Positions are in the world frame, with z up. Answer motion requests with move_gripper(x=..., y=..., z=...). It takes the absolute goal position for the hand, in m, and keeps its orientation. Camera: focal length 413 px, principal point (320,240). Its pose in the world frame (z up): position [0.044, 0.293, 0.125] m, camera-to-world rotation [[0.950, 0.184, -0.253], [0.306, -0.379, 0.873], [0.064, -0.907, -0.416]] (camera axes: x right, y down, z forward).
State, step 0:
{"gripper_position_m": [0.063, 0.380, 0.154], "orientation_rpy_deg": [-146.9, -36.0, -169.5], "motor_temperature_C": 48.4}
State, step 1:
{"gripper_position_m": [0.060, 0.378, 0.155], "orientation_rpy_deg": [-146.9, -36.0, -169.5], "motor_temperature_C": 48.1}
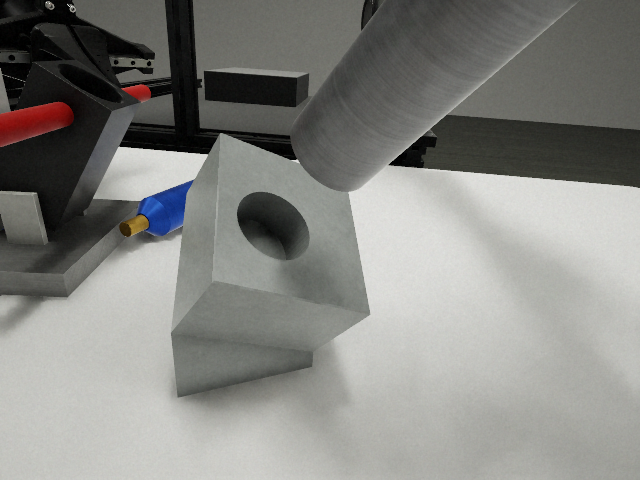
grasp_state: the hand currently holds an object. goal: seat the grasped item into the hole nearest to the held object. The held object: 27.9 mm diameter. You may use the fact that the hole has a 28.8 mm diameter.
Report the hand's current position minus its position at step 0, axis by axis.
[-0.003, -0.002, 0.001]
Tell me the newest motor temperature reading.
48.1 C
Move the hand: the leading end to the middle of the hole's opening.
move_gripper(x=0.040, y=0.384, z=0.126)
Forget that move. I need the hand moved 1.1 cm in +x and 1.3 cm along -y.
move_gripper(x=0.071, y=0.365, z=0.155)
